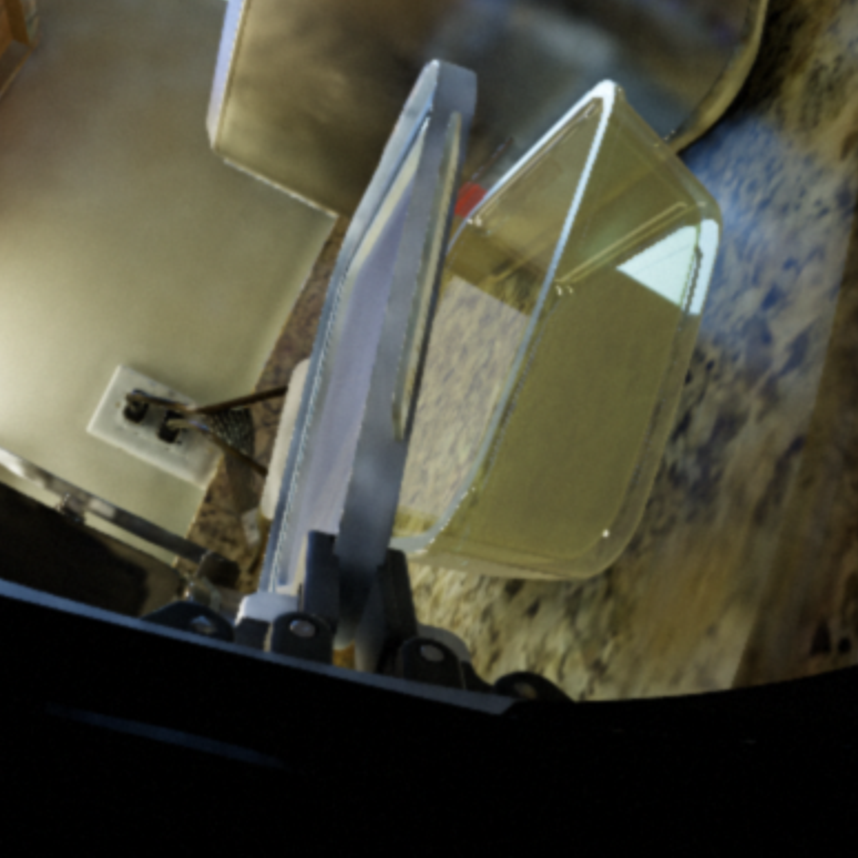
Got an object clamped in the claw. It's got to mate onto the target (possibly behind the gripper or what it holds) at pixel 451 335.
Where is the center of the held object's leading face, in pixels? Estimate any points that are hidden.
(361, 386)
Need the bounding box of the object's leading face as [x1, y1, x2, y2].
[276, 30, 490, 658]
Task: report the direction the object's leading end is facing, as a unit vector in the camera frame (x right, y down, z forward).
[0.94, 0.26, 0.21]
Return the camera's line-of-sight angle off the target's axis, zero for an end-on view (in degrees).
77.7°
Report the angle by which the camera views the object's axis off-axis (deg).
81.6°
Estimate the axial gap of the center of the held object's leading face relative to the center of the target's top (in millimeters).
22 mm
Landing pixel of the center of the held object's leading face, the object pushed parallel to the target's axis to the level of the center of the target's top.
(419, 414)
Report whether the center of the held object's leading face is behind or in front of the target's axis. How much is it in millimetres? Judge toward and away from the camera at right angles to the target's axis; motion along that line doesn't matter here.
Can't tell exactly from this view: somewhere between 15 mm in front and 0 mm. I'd look again from closer, or from another side.
